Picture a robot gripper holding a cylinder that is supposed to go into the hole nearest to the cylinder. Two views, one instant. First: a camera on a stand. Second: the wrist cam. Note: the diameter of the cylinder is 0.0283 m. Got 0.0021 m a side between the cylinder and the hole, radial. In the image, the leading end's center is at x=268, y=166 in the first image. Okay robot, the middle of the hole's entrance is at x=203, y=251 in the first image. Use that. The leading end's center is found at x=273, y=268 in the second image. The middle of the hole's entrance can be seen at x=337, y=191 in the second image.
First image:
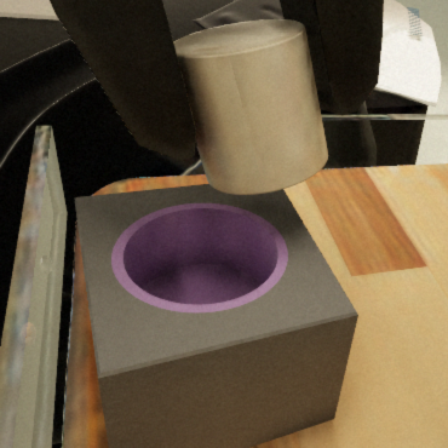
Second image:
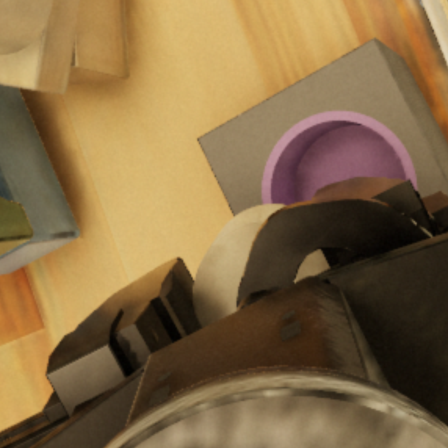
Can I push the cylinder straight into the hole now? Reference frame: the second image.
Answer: No. Swing the cylinder's rear end 7° up in the image and 16° away from the camera, pivoting on its leading end. Shift the cylinder 14.4 mm up in the image and 13.5 mm toward the camera. Then slide it straight in.
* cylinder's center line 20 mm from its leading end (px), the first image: x=248, y=83
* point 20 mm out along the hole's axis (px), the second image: x=313, y=192
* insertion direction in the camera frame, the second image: [0.27, -0.02, 0.96]
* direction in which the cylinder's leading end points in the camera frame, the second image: [-0.03, -0.09, 1.00]
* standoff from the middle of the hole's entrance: 14.4 mm
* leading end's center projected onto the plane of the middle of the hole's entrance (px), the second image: x=293, y=262
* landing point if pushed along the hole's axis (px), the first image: x=264, y=214
